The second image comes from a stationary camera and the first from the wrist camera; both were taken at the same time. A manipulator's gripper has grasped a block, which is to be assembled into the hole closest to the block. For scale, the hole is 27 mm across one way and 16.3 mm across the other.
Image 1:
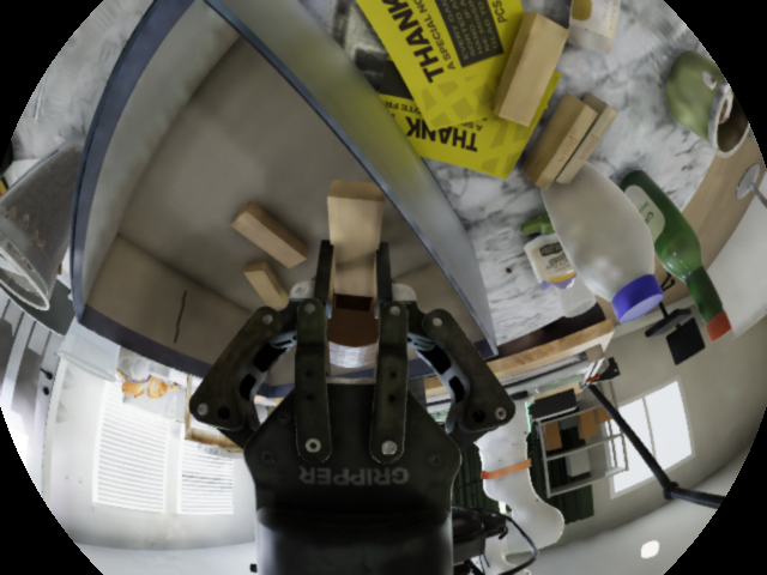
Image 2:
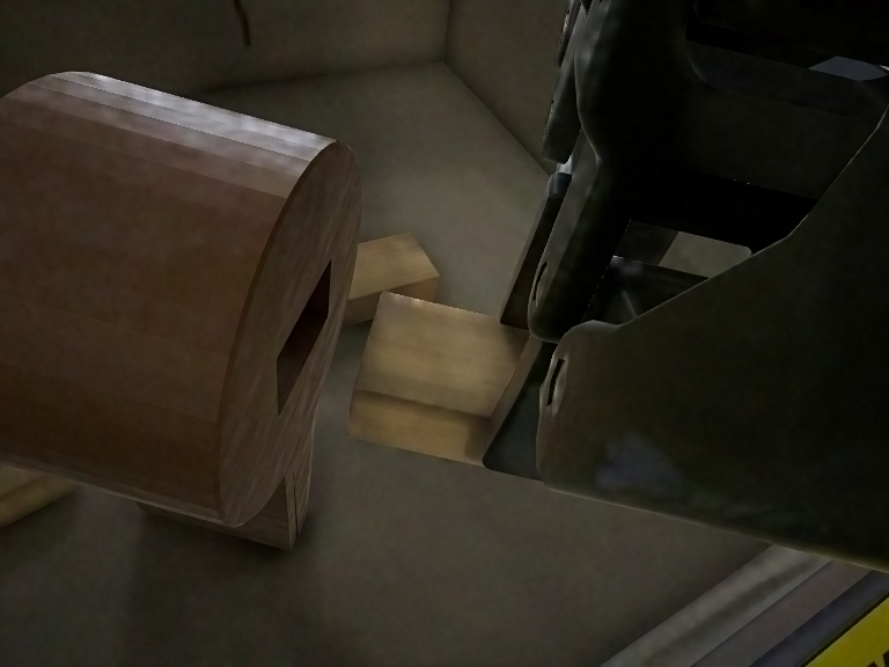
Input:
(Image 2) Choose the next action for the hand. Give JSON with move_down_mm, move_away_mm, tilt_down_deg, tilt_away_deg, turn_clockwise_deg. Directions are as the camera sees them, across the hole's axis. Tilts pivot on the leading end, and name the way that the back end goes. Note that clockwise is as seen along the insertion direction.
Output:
{"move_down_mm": -1.7, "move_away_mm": -2.7, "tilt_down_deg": 3, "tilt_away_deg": -3, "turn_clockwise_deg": -2}
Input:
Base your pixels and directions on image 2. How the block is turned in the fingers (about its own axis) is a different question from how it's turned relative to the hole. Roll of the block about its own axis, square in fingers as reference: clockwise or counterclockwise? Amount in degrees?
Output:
5 degrees clockwise
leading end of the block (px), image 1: [355, 286]
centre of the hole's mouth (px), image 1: [354, 299]
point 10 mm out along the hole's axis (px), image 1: [355, 291]
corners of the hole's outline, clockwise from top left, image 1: [336, 287], [373, 292], [372, 312], [333, 307]
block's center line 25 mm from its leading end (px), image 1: [355, 262]
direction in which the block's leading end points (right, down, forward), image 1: [-0.09, 0.58, 0.81]
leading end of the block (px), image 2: [364, 360]
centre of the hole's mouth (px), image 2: [305, 335]
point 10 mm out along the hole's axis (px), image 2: [357, 349]
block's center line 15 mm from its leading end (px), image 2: [441, 378]
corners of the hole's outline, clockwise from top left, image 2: [331, 257], [328, 316], [278, 418], [276, 359]
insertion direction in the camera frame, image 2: [-0.96, -0.27, 0.00]
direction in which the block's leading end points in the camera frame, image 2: [-0.97, -0.23, -0.06]
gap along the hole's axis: 11.4 mm
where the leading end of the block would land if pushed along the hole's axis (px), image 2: [306, 344]
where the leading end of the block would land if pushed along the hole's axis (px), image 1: [353, 295]
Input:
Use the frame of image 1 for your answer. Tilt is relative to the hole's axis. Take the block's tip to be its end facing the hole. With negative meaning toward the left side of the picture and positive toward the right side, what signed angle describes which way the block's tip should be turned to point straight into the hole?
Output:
-4°
